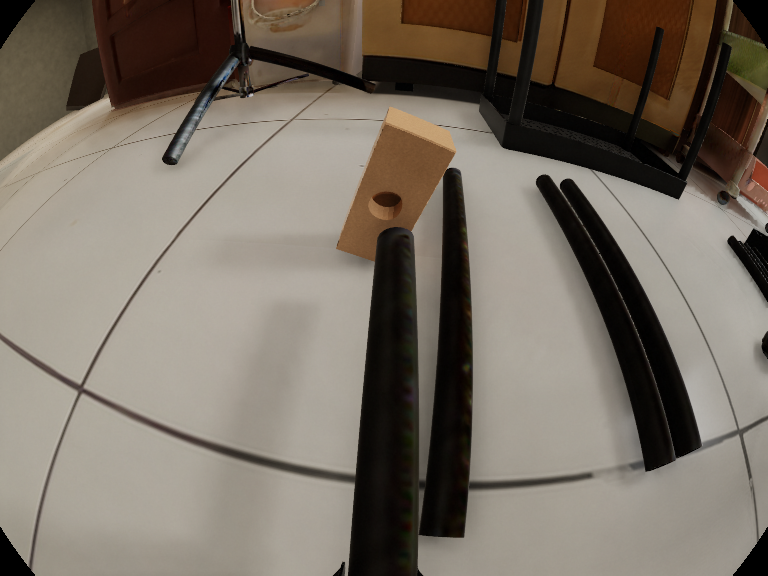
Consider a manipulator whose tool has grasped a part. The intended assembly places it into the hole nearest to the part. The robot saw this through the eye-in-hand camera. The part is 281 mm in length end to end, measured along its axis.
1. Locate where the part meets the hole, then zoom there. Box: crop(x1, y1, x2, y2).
crop(280, 150, 480, 350)
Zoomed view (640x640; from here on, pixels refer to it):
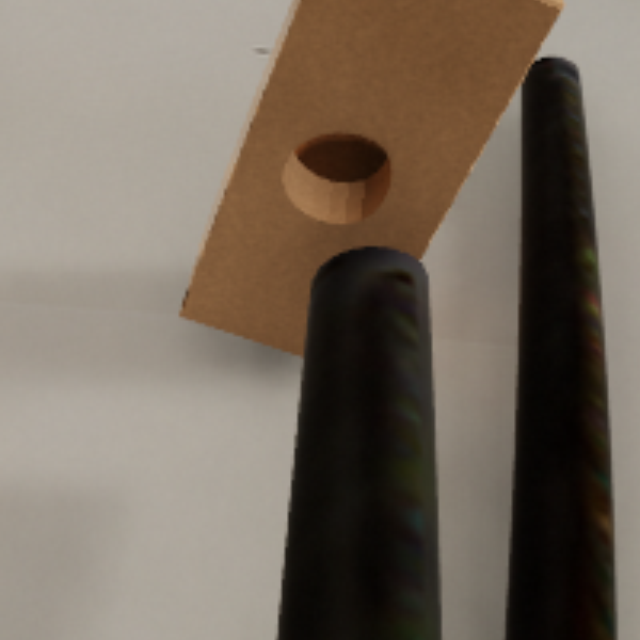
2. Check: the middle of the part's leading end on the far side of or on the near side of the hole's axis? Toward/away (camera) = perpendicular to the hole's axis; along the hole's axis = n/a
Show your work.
Leading end at (371, 291), hole at (338, 177)
Gap along the axis ≈ 27.8 mm
Pushed straight in, it lands at (378, 193)
Its miss has a component of 11.5 px to the far side
Scale that way ≈ 4.85 px/mm
Offset = 11.5 / 4.85 = 2.4 mm
So: far side
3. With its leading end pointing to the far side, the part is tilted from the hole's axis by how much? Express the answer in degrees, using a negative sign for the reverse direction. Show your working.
If it were straight, the part would be seen about 38° from end-on
It's seen about 37° from end-on
Its rear end leans 38 - 37 = 1° to the near side, so its leading end points to the far side
So: 1
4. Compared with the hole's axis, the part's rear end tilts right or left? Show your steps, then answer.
Leading end at (371, 291)
50 mm back along its center line: (363, 552)
If it were straight, that would be at (350, 558)
The difference has a component of 11.6 px right
At about 8.58 px/mm, that's 11.6 / 8.58 = 1.4 mm
Its rear end leans asin(1.4 / 50) = 2° that way, so its leading end points left
So: right
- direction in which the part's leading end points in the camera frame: [0.05, -0.71, 0.70]
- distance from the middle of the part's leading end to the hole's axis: 7.5 mm
